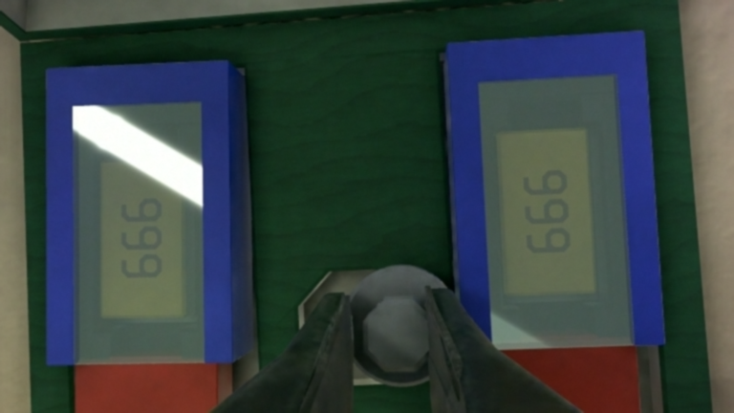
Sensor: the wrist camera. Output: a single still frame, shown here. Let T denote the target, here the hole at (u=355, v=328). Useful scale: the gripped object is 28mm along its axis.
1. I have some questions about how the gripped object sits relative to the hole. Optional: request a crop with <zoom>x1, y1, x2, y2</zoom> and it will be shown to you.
<zoom>180, 3, 590, 413</zoom>
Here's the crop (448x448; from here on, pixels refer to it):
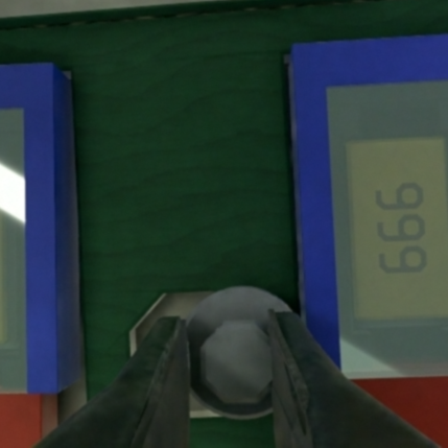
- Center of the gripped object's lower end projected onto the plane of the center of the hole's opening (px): [243, 340]
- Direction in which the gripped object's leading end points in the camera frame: [0.07, 0.05, 1.00]

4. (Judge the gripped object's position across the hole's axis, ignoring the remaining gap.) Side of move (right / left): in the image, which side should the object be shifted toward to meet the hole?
Left
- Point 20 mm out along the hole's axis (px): [183, 366]

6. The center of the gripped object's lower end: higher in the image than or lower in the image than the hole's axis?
Higher
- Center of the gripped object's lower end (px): [242, 346]
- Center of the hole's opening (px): [191, 355]

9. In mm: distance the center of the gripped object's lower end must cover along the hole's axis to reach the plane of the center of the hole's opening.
Unclear when looking along the axis: about 1 to 20 mm. A look from the side would settle it.
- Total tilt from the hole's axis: 0°
